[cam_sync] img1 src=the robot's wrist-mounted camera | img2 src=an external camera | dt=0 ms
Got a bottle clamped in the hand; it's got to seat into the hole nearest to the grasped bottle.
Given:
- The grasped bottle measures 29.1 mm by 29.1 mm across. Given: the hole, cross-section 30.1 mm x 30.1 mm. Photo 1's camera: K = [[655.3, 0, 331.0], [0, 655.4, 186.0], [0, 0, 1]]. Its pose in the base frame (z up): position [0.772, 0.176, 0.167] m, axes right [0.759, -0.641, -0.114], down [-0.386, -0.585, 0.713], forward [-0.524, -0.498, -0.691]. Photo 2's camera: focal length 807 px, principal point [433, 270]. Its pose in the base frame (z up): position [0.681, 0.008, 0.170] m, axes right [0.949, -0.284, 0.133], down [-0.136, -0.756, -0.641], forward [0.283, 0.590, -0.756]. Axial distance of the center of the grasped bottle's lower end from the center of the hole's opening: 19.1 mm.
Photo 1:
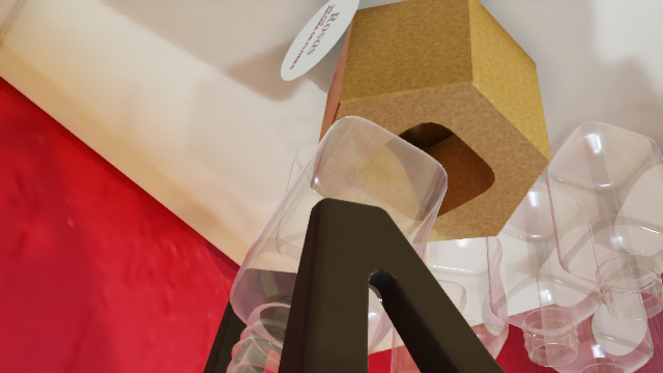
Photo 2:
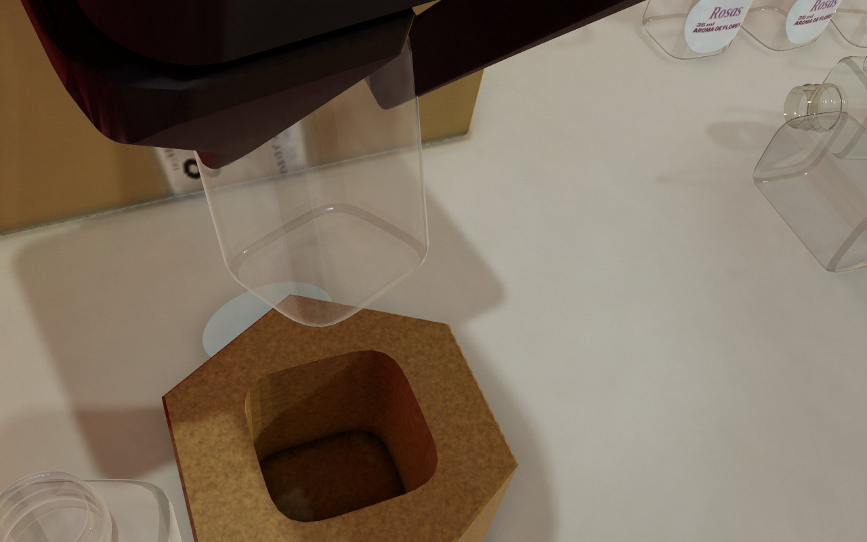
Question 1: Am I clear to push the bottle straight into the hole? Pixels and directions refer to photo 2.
Not yet. Tilt the bottle's rear end 10.6 degrees right and 11.2 degrees towards the camera, pivoting on its leading end. Roll it 23.3 degrees clockwise, as seen from its rear end. Move the bottle 4.0 mm right and 21.0 mm towards the camera. Then push it straight in.
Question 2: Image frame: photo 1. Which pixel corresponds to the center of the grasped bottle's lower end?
[376, 175]
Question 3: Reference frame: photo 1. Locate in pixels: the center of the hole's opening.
[424, 175]
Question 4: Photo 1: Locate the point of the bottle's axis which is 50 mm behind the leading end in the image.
[287, 346]
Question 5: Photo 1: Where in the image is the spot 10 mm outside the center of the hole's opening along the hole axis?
[424, 202]
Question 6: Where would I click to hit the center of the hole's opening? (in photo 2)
[340, 429]
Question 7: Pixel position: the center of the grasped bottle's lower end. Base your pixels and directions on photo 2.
[329, 267]
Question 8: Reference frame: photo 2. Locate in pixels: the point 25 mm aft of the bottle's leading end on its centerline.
[307, 142]
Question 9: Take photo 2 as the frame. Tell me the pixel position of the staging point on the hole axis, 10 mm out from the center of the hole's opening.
[343, 399]
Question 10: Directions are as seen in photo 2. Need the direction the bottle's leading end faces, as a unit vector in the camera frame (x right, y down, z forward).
[0.06, 0.78, 0.63]
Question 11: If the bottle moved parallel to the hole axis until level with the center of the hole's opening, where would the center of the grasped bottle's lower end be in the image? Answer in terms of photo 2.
[326, 331]
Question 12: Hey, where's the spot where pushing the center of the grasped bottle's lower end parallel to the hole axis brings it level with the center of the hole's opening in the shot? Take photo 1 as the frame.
[381, 121]
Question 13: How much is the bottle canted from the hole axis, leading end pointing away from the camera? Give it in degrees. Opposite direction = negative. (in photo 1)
6.3
